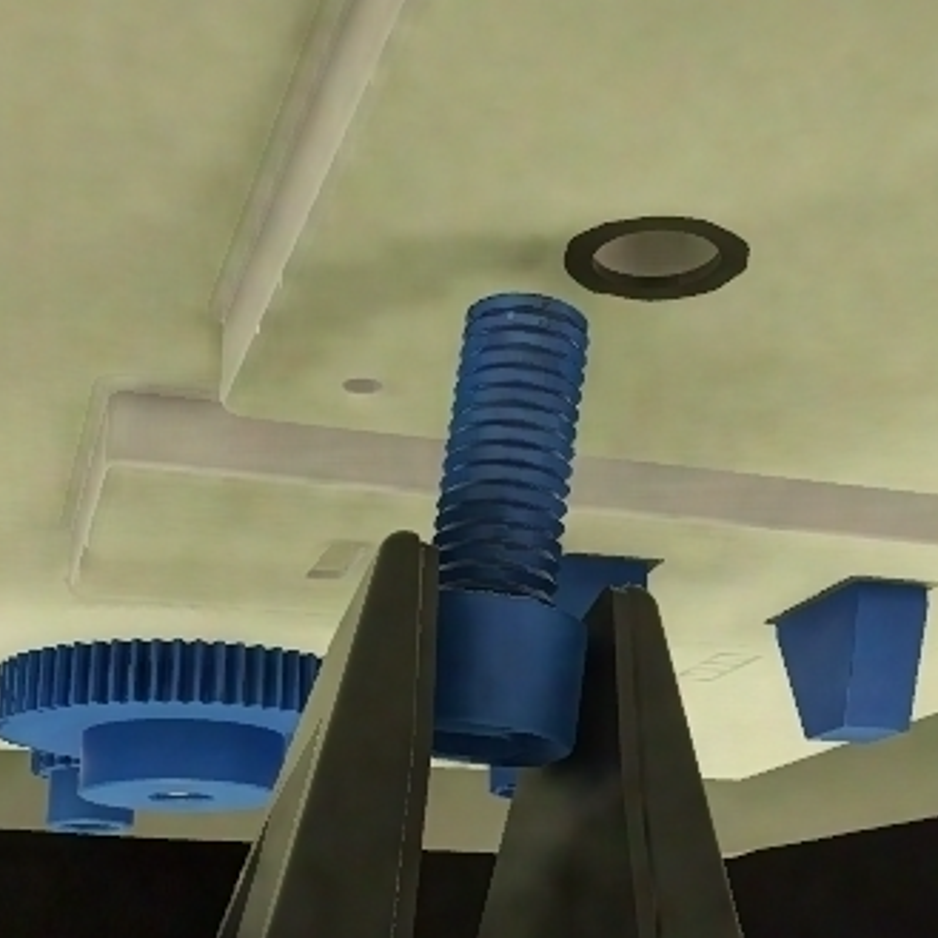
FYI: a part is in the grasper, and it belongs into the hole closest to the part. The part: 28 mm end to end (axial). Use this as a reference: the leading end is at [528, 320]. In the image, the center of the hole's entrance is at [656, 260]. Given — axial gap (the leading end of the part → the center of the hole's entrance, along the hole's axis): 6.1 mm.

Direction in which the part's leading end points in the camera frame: [0.11, -0.94, 0.31]
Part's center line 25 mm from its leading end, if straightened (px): [532, 695]
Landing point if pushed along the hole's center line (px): [527, 237]
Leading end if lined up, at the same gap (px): [659, 341]
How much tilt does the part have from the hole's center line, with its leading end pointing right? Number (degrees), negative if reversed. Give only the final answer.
7
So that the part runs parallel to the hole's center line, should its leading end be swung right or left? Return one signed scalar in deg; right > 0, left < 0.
-7
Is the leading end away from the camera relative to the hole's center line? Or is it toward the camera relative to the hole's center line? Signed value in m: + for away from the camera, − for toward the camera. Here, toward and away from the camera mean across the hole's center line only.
-0.0039
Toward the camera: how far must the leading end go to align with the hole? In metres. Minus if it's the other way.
-0.0039
